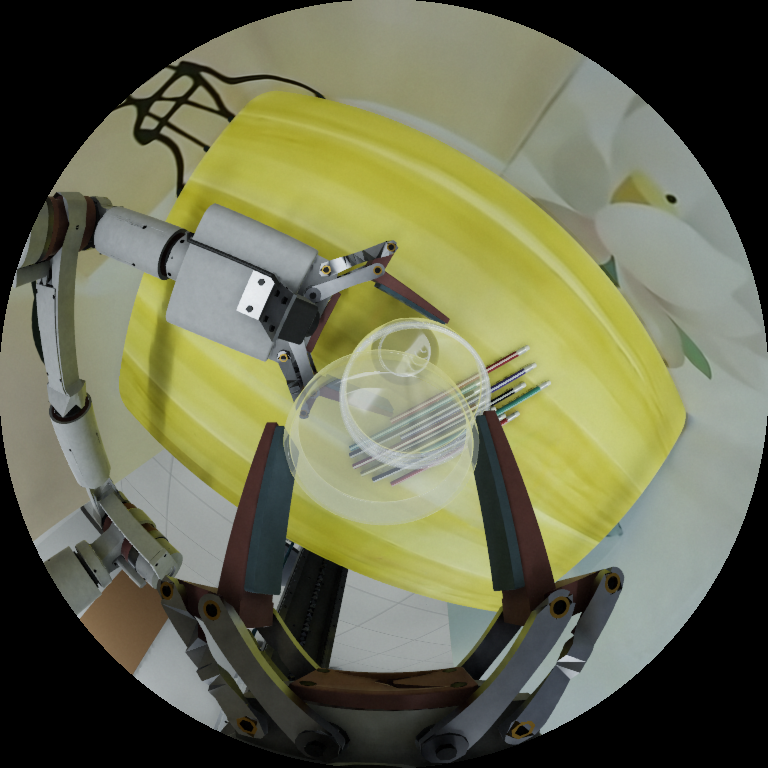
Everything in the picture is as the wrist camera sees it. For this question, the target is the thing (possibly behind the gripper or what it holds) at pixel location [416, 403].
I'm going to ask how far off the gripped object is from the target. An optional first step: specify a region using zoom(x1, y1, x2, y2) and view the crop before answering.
zoom(220, 210, 630, 620)
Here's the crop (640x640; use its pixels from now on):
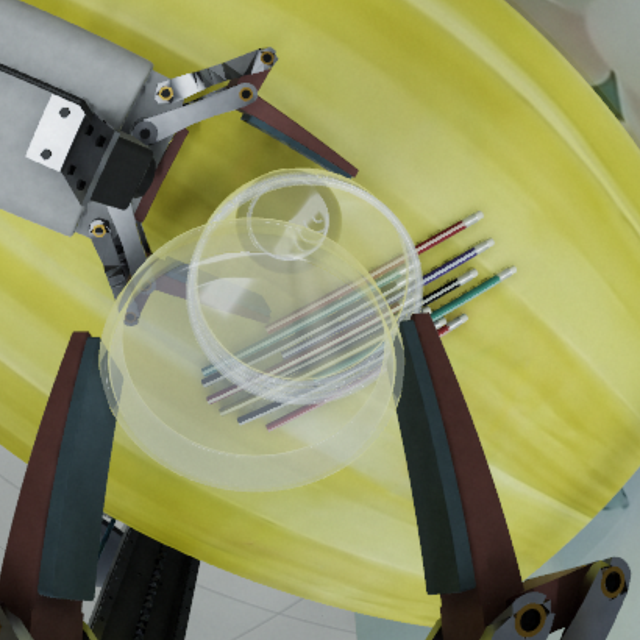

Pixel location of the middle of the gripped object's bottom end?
(252, 358)

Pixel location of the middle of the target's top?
(306, 301)

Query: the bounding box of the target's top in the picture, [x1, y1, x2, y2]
[184, 176, 422, 406]

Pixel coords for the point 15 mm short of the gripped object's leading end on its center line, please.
(249, 392)

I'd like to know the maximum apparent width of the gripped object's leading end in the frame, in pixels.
276 px

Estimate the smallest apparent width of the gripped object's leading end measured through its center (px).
240 px

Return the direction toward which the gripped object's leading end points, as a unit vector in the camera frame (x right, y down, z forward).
[0.03, -0.32, 0.95]

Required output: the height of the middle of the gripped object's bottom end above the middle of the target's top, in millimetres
11.2 mm

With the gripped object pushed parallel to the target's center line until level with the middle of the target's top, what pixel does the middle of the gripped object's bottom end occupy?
(254, 340)

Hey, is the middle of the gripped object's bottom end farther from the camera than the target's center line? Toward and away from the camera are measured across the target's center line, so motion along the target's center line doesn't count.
yes

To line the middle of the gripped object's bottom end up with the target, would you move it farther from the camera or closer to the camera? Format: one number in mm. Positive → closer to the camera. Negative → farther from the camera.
11.2

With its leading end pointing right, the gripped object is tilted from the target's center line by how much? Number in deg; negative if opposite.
-1

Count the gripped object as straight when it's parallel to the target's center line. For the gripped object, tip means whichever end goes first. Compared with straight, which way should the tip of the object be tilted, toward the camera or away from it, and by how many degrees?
Away from the camera, 5°

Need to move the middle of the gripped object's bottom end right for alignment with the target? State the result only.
yes

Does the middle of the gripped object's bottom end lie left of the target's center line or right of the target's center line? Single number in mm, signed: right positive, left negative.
-14.5
